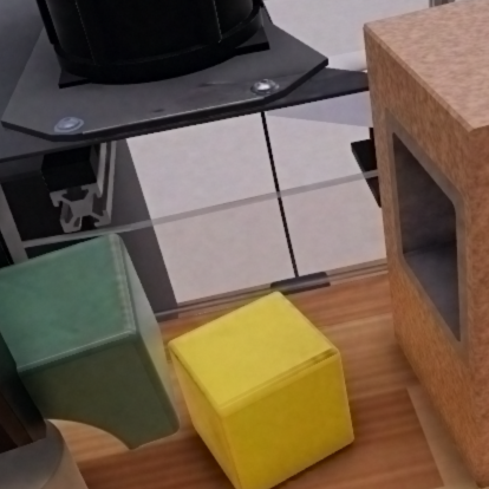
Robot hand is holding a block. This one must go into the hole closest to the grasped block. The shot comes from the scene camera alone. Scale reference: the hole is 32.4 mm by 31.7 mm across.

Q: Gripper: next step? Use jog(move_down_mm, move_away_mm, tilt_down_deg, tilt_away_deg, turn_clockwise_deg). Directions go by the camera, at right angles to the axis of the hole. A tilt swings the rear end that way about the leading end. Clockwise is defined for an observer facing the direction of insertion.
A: jog(-3.9, -0.9, -3, -1, -6)

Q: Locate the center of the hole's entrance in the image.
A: (425, 235)

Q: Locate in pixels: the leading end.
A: (151, 330)

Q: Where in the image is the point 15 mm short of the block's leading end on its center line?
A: (74, 355)

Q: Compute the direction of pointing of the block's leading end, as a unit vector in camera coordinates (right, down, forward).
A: [0.95, -0.31, 0.10]

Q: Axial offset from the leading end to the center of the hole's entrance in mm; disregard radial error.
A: 56 mm

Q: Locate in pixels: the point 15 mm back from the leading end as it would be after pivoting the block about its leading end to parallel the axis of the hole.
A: (73, 351)

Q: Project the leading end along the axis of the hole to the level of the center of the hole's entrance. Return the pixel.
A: (429, 254)

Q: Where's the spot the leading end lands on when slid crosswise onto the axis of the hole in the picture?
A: (145, 310)
